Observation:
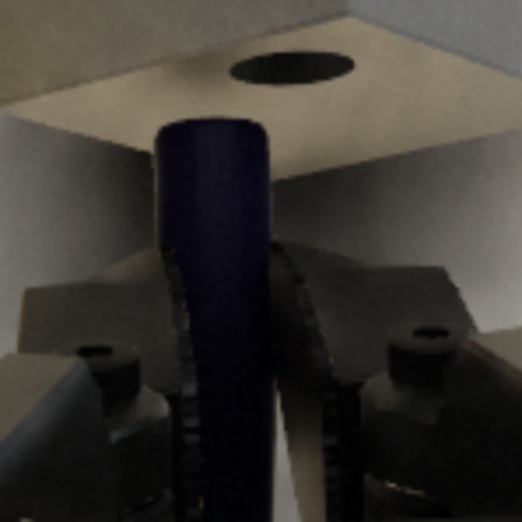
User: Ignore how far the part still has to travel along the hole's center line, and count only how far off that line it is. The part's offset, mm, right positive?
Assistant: -8.2 mm
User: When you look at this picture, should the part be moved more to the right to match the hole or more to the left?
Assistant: right
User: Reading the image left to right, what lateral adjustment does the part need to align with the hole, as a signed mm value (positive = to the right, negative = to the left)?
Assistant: +8.2 mm
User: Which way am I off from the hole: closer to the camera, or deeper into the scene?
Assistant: Deeper into the scene.
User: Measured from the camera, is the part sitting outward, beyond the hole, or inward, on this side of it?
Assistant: Outward
